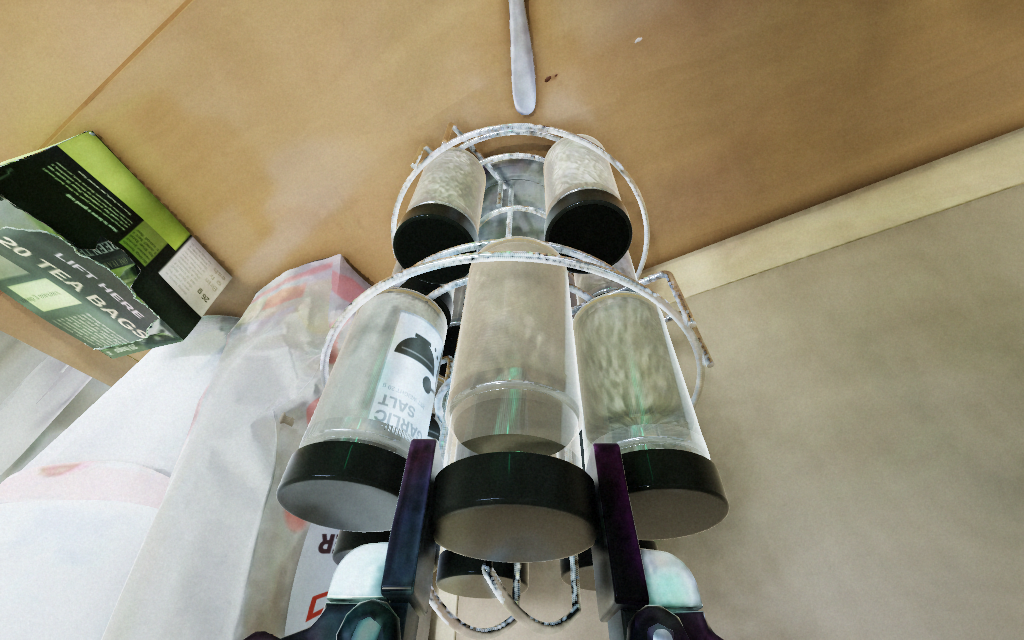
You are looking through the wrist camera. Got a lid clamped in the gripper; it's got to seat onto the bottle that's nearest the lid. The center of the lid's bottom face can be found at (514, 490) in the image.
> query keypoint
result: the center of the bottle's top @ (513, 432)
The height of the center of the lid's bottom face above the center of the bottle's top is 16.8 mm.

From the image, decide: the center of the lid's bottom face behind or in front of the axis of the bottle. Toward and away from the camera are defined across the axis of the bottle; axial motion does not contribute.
behind

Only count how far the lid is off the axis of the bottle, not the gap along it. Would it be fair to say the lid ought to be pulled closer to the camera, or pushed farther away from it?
pulled
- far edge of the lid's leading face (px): (513, 520)
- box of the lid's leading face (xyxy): [433, 450, 595, 520]
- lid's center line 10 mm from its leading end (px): (513, 527)
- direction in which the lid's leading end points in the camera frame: [0.03, -0.70, 0.71]
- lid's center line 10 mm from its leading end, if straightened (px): (513, 527)
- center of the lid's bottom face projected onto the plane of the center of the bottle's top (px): (515, 436)
